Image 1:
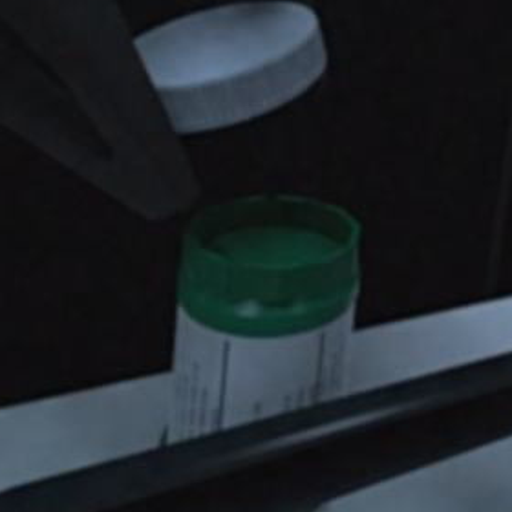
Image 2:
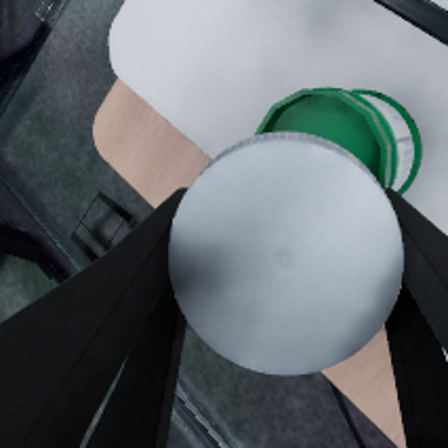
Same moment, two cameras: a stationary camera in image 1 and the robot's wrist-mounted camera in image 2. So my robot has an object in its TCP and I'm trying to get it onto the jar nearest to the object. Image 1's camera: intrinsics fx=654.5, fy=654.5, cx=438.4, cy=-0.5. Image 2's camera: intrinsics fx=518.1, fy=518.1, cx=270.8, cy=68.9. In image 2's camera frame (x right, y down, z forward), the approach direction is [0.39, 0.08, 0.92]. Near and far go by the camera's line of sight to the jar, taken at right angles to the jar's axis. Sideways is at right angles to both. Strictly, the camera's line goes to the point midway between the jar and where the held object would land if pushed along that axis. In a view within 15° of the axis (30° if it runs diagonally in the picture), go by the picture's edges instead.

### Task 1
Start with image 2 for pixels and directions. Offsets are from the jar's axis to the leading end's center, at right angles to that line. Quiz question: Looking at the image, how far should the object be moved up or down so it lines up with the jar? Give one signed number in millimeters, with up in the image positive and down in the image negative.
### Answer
+13.0 mm

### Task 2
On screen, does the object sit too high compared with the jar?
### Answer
No

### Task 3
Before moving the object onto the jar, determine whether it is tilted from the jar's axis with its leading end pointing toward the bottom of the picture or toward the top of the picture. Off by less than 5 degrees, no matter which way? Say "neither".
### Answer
up

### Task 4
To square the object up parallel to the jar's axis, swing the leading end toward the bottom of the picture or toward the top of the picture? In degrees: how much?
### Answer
down, 13.5 degrees

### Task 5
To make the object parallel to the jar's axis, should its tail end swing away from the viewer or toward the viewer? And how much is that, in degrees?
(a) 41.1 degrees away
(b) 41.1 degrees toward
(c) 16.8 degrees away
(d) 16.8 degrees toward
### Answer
c

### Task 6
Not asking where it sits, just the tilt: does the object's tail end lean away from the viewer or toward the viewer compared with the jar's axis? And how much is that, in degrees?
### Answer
toward, 16.8 degrees

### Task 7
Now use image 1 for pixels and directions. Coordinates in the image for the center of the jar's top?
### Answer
(275, 227)

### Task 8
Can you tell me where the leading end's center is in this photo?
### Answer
(227, 78)

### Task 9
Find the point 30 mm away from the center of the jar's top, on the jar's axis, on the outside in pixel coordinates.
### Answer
(288, 85)

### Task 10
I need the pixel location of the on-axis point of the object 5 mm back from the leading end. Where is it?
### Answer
(221, 56)

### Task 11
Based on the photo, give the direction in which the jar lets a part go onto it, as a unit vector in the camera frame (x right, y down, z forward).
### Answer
[-0.11, 0.99, 0.07]

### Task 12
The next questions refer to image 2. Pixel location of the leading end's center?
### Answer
(285, 240)

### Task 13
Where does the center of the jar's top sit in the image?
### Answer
(315, 159)

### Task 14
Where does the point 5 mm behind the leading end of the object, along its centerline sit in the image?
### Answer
(285, 250)

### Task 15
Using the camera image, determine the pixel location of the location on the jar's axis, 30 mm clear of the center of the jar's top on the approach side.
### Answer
(267, 171)

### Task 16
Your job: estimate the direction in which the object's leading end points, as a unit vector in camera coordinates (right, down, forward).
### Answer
[0.04, -0.01, 1.00]

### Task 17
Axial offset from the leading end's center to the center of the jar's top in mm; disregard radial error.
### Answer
29.7 mm

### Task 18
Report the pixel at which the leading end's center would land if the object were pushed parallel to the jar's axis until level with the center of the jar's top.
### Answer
(330, 213)

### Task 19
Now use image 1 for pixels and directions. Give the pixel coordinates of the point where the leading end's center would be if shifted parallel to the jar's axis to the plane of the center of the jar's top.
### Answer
(215, 217)
